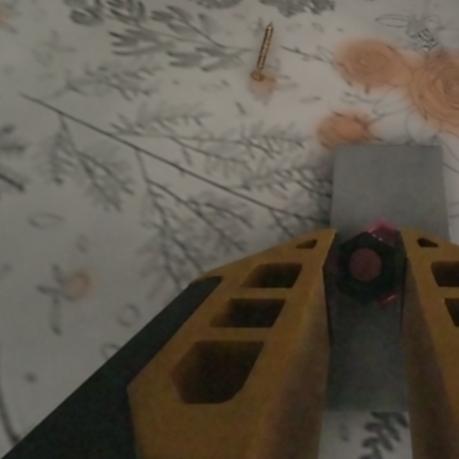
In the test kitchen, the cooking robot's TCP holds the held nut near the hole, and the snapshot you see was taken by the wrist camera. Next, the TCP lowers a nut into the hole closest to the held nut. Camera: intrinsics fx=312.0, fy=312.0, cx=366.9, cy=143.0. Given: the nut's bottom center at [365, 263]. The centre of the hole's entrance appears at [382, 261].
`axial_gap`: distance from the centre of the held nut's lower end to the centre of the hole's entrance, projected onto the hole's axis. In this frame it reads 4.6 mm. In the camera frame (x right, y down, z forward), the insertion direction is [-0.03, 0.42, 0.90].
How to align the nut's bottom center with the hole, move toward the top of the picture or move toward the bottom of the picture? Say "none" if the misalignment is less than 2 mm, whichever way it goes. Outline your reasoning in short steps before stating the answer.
Bottom at [365, 263], hole at [382, 261]
Gap along the axis ≈ 4.6 mm
Pushed straight in, it lands at [365, 264]
Its miss has a component of 3.1 px toward the bottom of the picture
Scale that way ≈ 3.26 px/mm
Offset = 3.1 / 3.26 = 1.0 mm
Answer: none
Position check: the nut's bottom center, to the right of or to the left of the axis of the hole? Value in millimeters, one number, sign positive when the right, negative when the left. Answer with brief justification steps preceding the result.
Bottom at [365, 263], hole at [382, 261]
Gap along the axis ≈ 4.6 mm
Pushed straight in, it lands at [365, 264]
Its miss has a component of 16.9 px to the left
Scale that way ≈ 3.05 px/mm
Offset = 16.9 / 3.05 = 5.5 mm
Answer: -5.5
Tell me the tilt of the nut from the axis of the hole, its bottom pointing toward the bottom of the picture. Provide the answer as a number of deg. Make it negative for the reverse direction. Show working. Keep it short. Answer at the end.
Bottom at [365, 263]
10 mm back along its center line: [364, 267]
If it were straight, that would be at [366, 260]
The difference has a component of 6.4 px toward the bottom of the picture
At about 3.77 px/mm, that's 6.4 / 3.77 = 1.7 mm
Its top leans asin(1.7 / 10) = 10° that way, so its bottom points toward the top of the picture
Answer: -10
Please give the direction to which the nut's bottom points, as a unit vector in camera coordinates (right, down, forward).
[0.01, 0.26, 0.96]
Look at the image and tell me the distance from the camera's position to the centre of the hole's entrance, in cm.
11.0 cm
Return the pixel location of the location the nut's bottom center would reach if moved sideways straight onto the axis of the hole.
[383, 260]
